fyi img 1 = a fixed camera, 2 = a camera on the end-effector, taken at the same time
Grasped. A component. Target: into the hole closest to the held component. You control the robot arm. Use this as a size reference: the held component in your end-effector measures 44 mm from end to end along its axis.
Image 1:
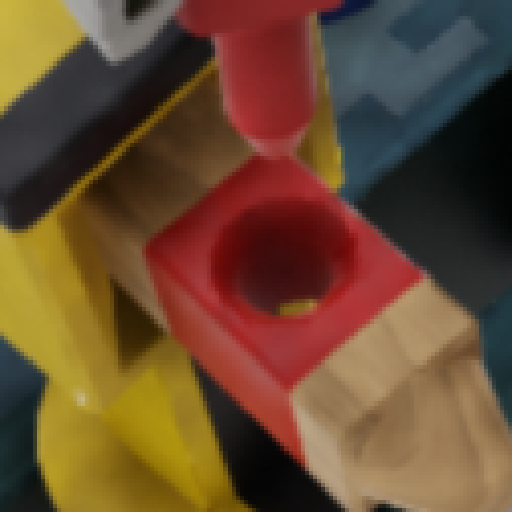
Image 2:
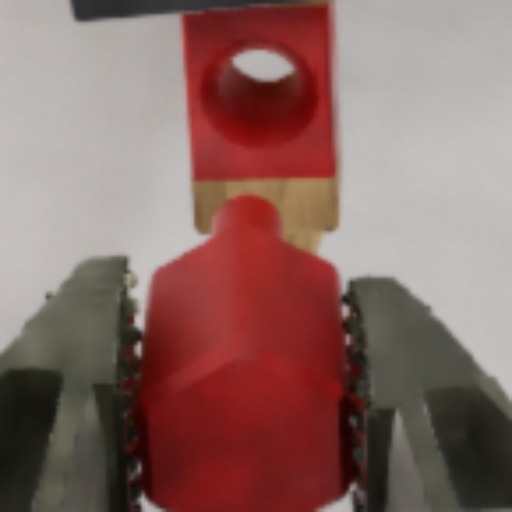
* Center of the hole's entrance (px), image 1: x=282, y=259
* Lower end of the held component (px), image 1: x=277, y=143
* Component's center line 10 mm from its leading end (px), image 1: x=265, y=56
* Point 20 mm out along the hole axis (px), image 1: x=250, y=120
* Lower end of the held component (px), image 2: x=247, y=205
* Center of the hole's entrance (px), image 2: x=258, y=94
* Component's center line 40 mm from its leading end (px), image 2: x=245, y=424
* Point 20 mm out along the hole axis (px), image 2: x=245, y=177
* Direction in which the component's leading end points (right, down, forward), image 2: [-0.01, -0.41, 0.91]
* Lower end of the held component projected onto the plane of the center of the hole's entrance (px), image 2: x=260, y=121
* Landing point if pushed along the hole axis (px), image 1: x=306, y=281
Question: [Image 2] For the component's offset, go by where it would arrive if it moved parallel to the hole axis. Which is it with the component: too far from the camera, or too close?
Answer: Too far from the camera, 3.1 mm.
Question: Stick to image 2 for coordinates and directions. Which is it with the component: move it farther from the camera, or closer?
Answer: Move it closer to the camera, 3.1 mm.
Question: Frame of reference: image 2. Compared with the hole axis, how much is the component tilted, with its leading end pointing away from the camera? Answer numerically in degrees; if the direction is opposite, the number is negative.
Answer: 1
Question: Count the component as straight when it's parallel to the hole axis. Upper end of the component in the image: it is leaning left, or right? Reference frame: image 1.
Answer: right
